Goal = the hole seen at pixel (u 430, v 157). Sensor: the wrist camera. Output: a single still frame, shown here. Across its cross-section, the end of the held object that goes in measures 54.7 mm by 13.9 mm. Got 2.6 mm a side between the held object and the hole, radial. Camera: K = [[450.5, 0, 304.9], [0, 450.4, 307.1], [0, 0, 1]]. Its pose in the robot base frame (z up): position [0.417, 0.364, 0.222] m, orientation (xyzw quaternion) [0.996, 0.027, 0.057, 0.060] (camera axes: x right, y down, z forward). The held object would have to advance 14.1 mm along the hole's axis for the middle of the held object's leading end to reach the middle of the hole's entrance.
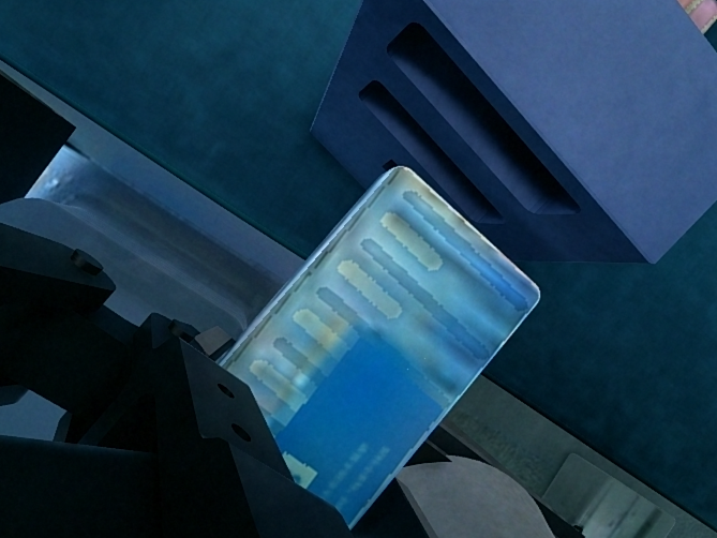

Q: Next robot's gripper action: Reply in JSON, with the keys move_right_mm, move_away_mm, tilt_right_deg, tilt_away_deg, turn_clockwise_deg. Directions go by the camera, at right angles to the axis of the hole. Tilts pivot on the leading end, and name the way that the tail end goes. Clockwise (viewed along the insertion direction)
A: {"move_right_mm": -21.2, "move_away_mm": 14.9, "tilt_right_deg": -3, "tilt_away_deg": 3, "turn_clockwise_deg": 6}
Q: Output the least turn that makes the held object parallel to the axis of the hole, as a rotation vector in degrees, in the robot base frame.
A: [3, -2, -2]
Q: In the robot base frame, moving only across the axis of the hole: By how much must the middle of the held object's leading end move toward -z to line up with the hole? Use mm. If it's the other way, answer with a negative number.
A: 19.0
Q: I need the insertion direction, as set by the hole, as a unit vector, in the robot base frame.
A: [0.65, 0.76, 0.00]
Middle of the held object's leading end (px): (463, 226)
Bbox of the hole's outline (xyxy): [358, 82, 505, 223]
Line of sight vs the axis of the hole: 67°
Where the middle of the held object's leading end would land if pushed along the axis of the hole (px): (498, 189)
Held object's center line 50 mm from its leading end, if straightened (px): (339, 356)
